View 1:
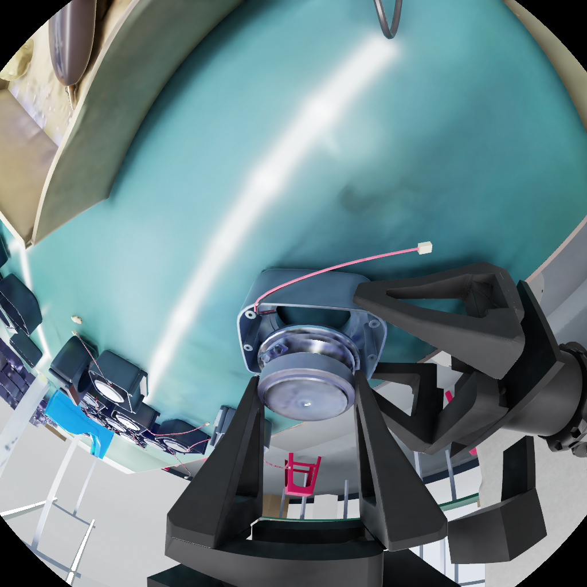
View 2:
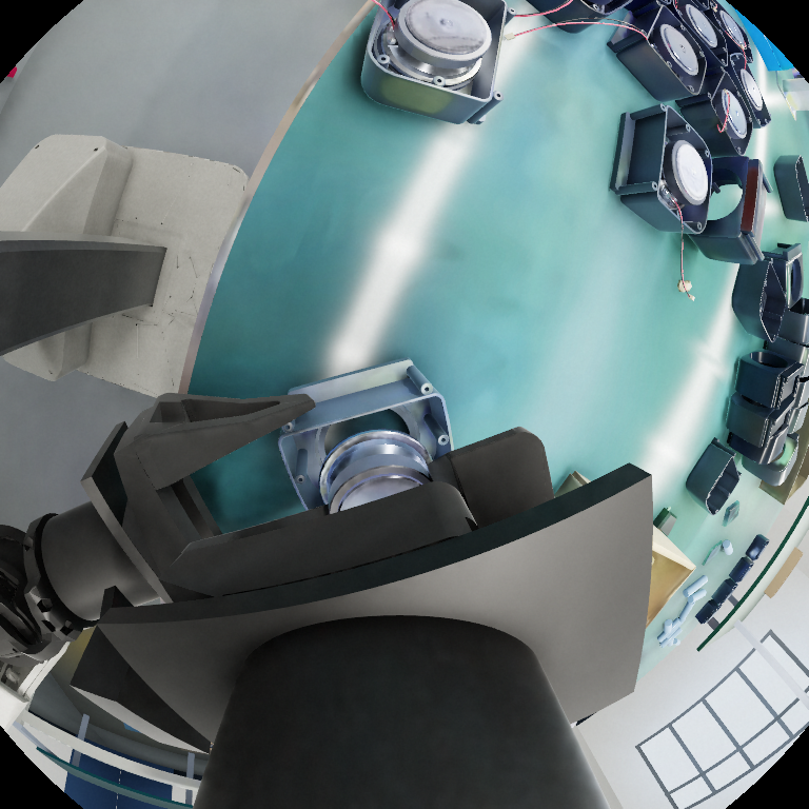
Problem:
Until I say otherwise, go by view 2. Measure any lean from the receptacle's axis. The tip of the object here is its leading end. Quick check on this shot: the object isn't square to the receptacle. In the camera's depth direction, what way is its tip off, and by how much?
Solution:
Toward the camera, 2.0°
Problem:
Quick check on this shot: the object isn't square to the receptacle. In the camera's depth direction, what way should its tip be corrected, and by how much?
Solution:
Away from the camera, 2.0°
